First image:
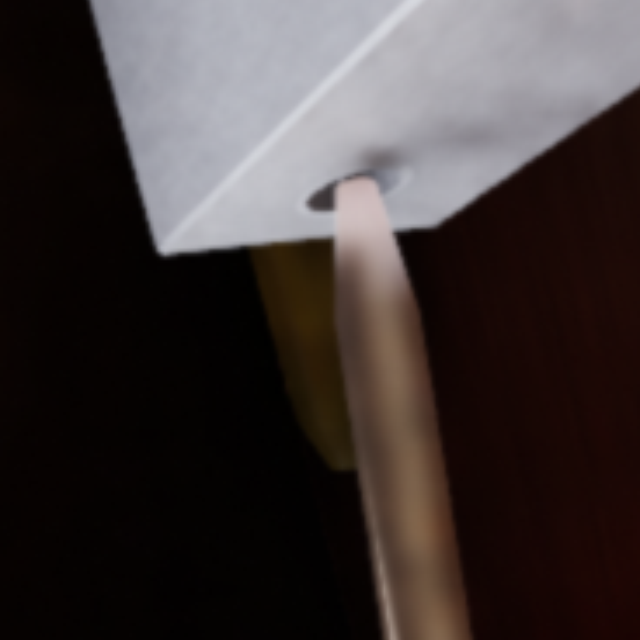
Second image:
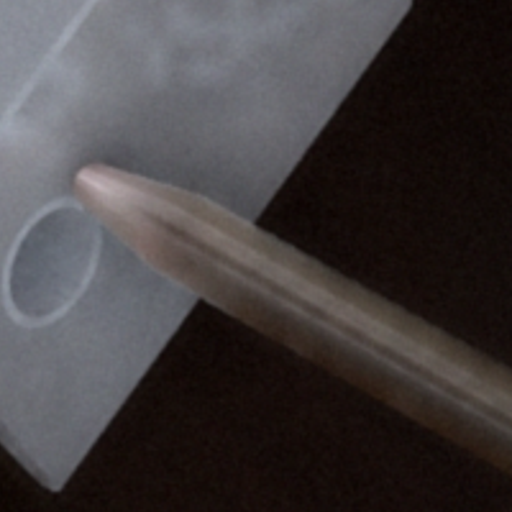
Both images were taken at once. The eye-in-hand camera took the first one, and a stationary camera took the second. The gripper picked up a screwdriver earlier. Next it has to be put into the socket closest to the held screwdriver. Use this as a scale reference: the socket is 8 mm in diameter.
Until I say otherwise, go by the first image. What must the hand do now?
Tilt the screwdriver's tail end 8 deg to the right, pivoting on its leading end. Shift the screwdriver 6.4 mm away from the viewer. Then push it straight in.
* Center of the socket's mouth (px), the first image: [355, 190]
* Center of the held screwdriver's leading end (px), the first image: [355, 185]
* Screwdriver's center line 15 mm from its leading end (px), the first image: [387, 384]
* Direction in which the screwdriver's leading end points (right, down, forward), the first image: [-0.15, -0.98, 0.15]
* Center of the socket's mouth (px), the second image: [51, 262]
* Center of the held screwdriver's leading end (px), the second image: [90, 183]
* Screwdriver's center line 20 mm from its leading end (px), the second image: [274, 288]
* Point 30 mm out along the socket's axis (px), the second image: [373, 425]
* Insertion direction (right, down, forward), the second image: [-0.69, -0.35, 0.63]
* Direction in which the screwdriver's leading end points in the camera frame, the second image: [-0.59, -0.34, 0.73]
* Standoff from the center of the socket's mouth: 1.7 mm
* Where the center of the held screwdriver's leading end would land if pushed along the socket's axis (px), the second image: [72, 174]
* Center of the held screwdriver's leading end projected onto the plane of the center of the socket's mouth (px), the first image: [349, 164]

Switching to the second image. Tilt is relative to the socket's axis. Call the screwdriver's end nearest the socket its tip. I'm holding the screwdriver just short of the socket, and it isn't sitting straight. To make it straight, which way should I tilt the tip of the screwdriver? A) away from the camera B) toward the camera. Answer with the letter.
B

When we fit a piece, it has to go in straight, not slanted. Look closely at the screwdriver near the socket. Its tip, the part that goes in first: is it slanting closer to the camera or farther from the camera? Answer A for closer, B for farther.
B
